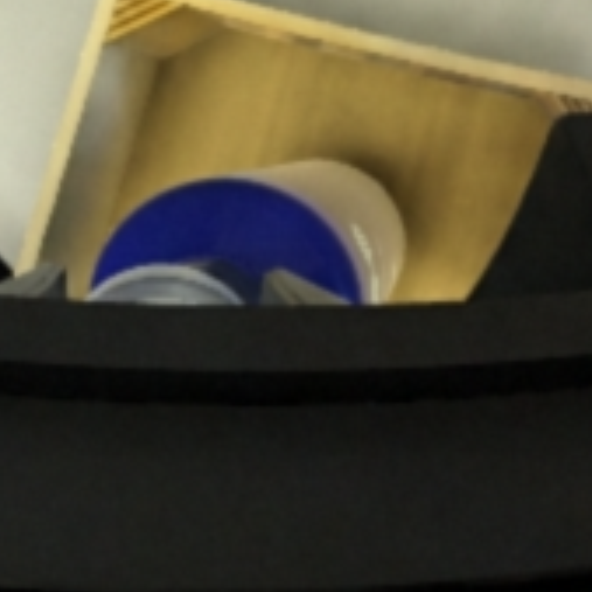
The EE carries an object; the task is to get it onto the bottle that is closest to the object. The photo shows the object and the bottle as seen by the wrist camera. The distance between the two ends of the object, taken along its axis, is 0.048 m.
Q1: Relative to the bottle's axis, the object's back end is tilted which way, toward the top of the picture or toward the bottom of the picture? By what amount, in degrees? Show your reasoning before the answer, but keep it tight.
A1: Leading end at (162, 358)
10 mm back along its center line: (163, 370)
If it were straight, that would be at (144, 370)
The difference has a component of 0.7 px toward the top of the picture
At about 6.75 px/mm, that's 0.7 / 6.75 = 0.1 mm
Its back end leans asin(0.1 / 10) = 1° that way, so its leading end points toward the bottom of the picture
Answer: Up, 1 deg
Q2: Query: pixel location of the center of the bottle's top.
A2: (189, 335)
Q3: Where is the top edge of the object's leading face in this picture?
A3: (162, 263)
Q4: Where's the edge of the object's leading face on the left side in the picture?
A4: (62, 356)
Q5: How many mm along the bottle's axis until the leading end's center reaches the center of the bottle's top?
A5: 17.6 mm
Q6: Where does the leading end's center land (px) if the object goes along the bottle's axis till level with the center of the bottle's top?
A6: (190, 339)
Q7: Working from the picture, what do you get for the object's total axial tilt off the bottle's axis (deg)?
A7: 15 deg
